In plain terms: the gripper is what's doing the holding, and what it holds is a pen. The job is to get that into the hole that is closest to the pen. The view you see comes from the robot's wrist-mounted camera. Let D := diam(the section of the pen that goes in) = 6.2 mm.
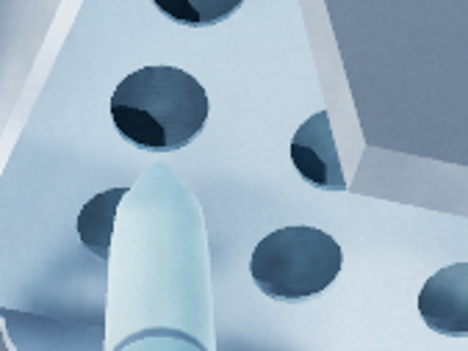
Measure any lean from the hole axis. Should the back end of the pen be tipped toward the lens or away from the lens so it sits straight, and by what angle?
Away from the lens, 8.9°
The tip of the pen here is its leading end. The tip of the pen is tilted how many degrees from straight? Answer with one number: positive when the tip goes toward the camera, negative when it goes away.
-8.9°
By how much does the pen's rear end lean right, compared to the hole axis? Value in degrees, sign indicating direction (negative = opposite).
+0.1
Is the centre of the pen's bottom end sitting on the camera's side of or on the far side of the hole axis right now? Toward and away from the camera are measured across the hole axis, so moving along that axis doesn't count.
Far side
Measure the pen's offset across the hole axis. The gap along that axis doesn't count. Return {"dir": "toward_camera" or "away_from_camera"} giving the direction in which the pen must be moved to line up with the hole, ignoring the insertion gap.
{"dir": "toward_camera"}
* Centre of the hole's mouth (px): (159, 108)
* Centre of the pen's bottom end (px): (159, 169)
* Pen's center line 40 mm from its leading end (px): (159, 328)
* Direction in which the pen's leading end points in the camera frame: [-0.03, -0.47, 0.88]
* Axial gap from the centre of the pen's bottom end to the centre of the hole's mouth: 11.1 mm
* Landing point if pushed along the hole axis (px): (159, 121)
